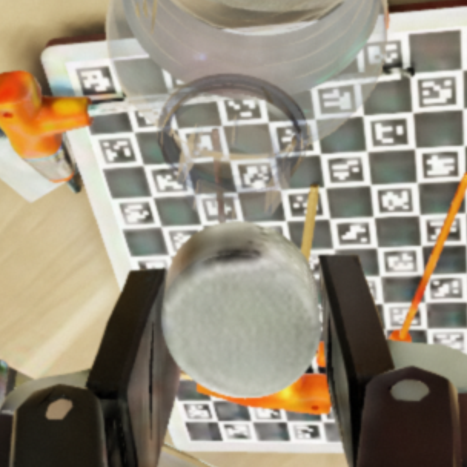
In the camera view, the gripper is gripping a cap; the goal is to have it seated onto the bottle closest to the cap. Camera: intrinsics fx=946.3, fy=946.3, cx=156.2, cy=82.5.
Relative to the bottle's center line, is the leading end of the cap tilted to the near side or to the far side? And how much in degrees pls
21.4° to the far side

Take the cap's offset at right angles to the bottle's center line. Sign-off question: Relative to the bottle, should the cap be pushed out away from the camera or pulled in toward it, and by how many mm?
In toward the camera, 2.2 mm

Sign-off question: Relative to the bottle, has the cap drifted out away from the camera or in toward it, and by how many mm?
Out away from the camera, 2.2 mm

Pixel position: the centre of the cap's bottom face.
(241, 292)

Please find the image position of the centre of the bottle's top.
(233, 184)

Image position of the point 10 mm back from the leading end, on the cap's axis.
(239, 322)

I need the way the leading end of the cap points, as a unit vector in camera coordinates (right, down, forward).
[0.12, -0.27, 0.96]

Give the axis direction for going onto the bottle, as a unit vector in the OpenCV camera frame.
[0.13, -0.60, 0.79]

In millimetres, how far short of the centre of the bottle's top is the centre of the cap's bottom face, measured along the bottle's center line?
24.2 mm

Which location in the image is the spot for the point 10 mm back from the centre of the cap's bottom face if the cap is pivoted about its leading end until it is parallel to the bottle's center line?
(237, 340)

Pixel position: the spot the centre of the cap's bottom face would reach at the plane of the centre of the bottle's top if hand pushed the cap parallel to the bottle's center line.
(248, 194)
